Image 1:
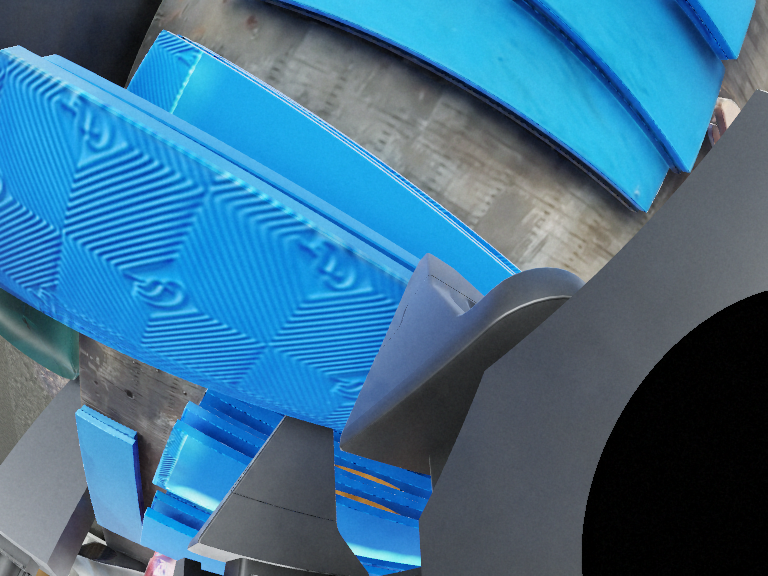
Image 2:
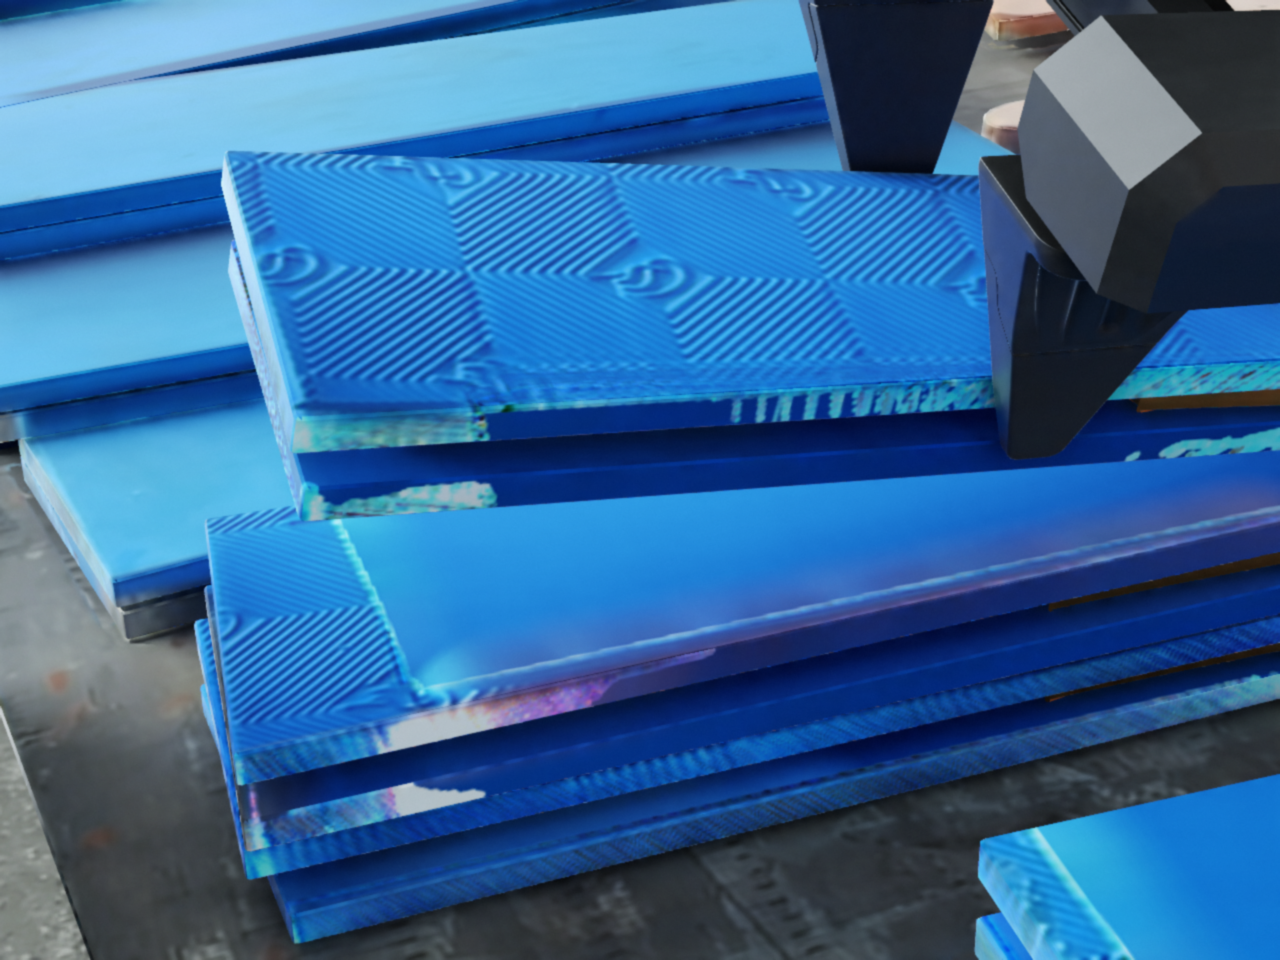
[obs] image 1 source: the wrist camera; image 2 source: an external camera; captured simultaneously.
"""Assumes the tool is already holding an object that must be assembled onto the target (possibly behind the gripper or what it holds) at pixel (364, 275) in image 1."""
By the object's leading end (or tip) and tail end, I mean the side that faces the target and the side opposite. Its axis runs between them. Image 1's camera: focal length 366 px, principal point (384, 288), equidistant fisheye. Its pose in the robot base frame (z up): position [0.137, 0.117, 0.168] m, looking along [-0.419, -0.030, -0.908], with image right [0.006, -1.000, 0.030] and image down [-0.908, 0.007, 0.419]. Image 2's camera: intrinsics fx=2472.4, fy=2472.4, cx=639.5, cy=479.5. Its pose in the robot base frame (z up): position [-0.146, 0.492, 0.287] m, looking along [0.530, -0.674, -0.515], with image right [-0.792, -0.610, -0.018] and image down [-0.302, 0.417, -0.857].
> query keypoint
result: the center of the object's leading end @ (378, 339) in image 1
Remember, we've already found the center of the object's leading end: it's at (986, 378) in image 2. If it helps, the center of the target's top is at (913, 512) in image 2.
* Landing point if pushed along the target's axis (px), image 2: (977, 518)

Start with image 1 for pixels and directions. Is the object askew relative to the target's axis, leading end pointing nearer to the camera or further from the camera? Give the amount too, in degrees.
Nearer, 12.9°

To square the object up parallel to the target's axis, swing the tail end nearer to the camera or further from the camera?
Nearer
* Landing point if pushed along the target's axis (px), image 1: (377, 300)
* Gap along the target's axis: 32.5 mm
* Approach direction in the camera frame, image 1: [-0.03, -0.42, 0.91]

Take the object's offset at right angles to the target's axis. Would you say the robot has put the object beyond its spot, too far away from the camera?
Yes

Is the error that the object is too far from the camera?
Yes
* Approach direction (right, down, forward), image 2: [0.02, 0.86, 0.52]

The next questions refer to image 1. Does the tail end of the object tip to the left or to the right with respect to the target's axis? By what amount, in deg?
Right, 2.9°

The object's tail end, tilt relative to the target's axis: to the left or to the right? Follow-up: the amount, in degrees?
Right, 2.9°
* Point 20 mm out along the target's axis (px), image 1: (363, 295)
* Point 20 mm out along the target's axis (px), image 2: (917, 427)
